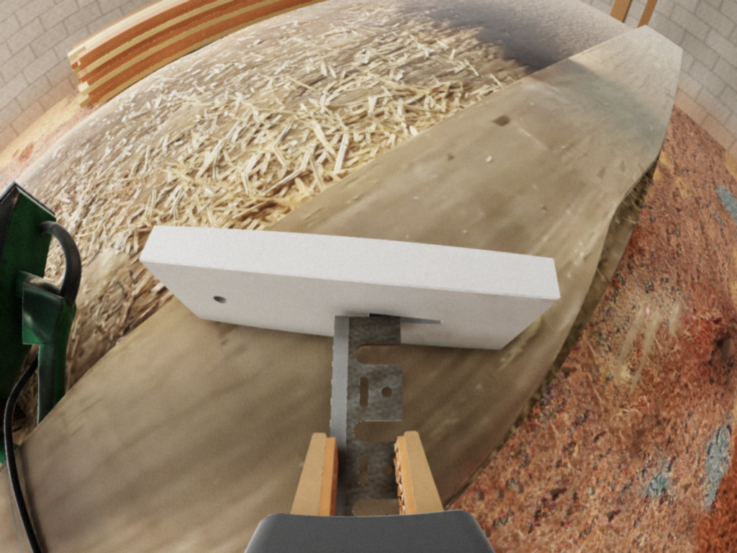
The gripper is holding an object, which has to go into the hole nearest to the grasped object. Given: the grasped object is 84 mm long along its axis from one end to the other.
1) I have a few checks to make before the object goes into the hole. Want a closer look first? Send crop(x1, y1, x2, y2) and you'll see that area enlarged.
crop(240, 240, 550, 550)
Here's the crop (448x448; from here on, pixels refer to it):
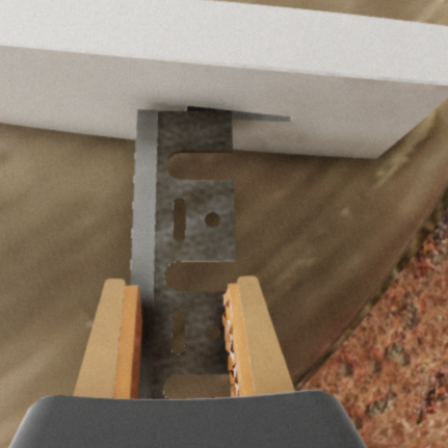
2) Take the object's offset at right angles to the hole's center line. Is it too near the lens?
Yes
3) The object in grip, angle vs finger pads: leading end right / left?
right
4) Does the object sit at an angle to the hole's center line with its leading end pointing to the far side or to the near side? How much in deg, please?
0 degrees
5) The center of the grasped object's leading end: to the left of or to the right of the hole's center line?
left
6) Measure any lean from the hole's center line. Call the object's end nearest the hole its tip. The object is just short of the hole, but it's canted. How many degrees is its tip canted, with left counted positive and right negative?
+5°
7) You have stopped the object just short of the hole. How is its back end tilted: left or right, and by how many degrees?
Right, 5°
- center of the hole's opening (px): [238, 115]
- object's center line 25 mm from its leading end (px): [183, 206]
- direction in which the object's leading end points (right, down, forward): [0.01, -0.88, 0.48]
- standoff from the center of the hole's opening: 2.6 mm
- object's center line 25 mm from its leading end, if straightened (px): [173, 206]
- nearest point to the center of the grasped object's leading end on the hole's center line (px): [238, 124]
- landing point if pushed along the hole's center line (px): [185, 103]
